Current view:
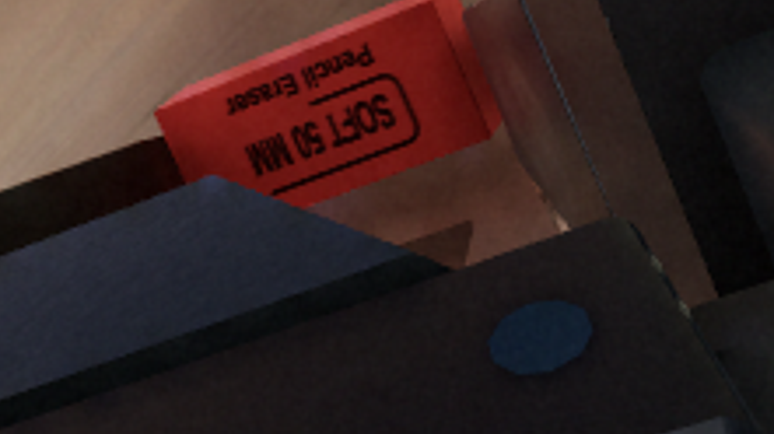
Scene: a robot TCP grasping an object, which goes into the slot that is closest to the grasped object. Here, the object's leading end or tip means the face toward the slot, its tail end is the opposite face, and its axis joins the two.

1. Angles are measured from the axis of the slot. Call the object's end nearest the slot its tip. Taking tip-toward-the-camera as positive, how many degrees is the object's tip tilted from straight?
11 degrees
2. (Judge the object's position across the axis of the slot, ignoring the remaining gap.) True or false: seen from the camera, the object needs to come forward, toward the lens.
True
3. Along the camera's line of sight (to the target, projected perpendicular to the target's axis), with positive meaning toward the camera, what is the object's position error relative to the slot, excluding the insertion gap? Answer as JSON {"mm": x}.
{"mm": -3.2}
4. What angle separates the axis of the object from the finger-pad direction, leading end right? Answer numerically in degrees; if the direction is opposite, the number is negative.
0
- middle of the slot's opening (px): (320, 297)
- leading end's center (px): (361, 177)
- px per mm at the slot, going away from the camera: 4.8
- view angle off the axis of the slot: 53°
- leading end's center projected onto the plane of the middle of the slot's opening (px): (392, 242)
